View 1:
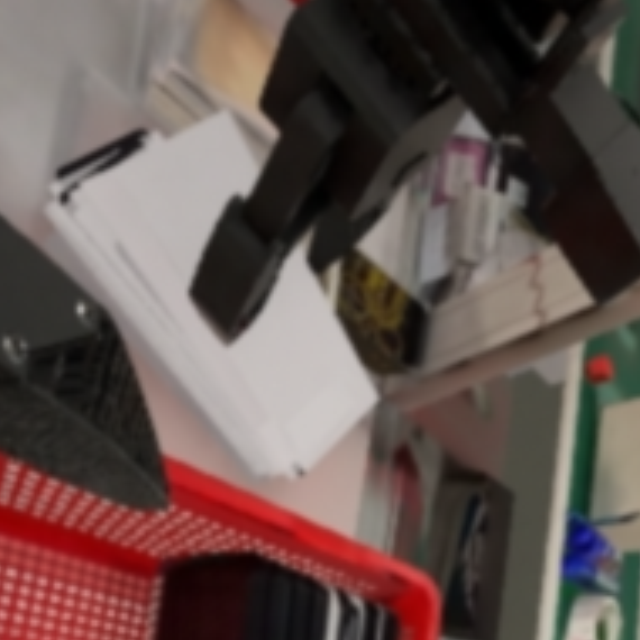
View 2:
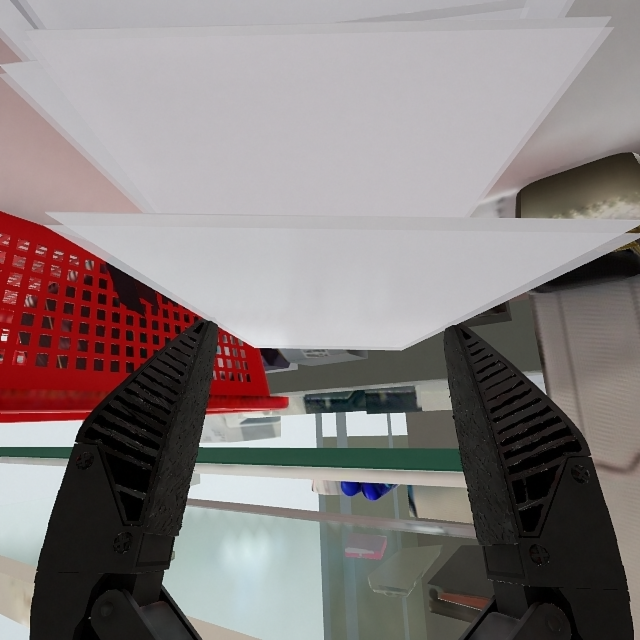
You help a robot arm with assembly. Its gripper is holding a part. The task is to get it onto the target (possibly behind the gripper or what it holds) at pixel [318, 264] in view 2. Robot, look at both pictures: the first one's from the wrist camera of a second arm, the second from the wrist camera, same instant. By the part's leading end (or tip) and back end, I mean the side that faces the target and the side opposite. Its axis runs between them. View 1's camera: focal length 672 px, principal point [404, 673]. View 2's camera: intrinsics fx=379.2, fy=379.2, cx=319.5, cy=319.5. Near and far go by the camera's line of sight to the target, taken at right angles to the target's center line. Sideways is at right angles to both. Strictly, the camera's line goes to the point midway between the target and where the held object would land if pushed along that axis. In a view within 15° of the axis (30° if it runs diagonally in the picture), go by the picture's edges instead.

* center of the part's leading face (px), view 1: [267, 304]
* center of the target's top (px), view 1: [239, 311]
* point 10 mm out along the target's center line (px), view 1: [248, 304]
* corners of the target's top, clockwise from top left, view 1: [79, 181], [190, 130], [355, 404], [283, 474]
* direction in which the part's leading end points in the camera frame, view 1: [-0.72, -0.07, 0.69]
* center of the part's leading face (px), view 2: [331, 320]
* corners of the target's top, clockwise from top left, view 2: [18, 39], [618, 24], [391, 319], [243, 325]
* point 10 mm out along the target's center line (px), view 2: [320, 290]
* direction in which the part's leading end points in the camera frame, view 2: [0.02, -0.98, 0.17]
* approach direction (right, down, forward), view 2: [-0.04, -0.97, 0.25]
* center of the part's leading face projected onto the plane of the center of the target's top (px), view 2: [328, 269]
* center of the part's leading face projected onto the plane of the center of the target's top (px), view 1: [249, 317]

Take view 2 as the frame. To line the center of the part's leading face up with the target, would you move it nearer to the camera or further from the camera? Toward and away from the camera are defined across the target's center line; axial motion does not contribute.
nearer

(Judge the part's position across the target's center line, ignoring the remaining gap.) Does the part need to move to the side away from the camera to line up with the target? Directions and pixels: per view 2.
No

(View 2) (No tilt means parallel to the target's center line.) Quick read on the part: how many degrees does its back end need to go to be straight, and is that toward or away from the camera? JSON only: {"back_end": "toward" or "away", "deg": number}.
{"back_end": "toward", "deg": 4}

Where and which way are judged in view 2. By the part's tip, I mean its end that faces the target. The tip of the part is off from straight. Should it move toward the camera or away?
away

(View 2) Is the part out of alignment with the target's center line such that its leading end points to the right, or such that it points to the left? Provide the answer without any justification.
right

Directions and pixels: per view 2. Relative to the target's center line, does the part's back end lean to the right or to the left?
left

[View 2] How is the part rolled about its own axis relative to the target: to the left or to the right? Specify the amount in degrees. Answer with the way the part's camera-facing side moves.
1° left

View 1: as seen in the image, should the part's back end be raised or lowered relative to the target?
it should be raised.

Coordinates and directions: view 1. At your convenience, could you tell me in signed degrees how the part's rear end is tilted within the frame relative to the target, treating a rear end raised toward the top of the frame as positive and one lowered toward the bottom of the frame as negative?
-4°
